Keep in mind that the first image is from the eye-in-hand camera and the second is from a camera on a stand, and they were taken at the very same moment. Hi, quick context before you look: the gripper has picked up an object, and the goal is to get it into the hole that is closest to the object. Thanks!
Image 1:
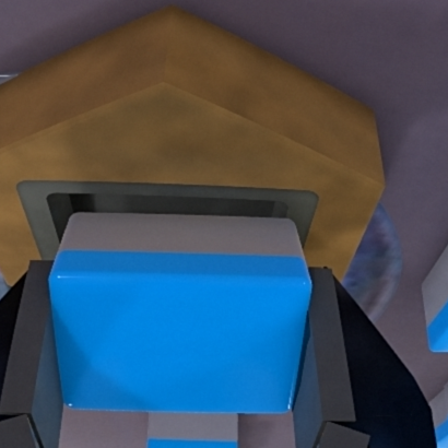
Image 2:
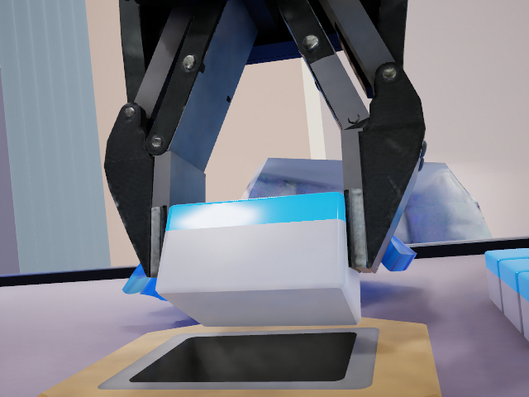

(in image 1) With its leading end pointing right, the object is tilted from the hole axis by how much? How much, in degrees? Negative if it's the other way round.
0

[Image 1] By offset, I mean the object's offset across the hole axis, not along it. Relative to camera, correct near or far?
Far

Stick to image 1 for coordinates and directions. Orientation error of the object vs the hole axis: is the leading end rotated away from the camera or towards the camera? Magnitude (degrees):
Away, 30°

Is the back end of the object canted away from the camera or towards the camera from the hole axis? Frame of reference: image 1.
Towards

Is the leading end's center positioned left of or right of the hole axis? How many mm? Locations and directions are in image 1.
Right, 3.7 mm

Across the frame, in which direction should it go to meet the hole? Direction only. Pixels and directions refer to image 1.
left
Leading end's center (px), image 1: (180, 280)
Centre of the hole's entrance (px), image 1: (167, 242)
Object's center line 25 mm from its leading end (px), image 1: (178, 346)
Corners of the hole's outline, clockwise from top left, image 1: (44, 192), (289, 201), (268, 284), (70, 276)
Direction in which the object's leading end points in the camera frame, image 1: [-0.05, -0.56, 0.83]
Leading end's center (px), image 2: (262, 310)
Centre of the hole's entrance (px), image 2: (251, 354)
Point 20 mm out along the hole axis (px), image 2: (244, 283)
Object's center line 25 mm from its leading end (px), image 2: (267, 229)
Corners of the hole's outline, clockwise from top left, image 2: (124, 382), (189, 336), (357, 331), (343, 381)
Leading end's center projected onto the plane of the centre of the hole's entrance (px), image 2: (267, 351)
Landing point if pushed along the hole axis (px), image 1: (182, 238)

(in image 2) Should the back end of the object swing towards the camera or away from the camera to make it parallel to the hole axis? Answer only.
Towards

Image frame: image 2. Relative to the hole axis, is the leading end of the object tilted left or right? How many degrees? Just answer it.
Left, 10°

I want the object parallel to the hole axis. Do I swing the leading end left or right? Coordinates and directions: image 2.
Right
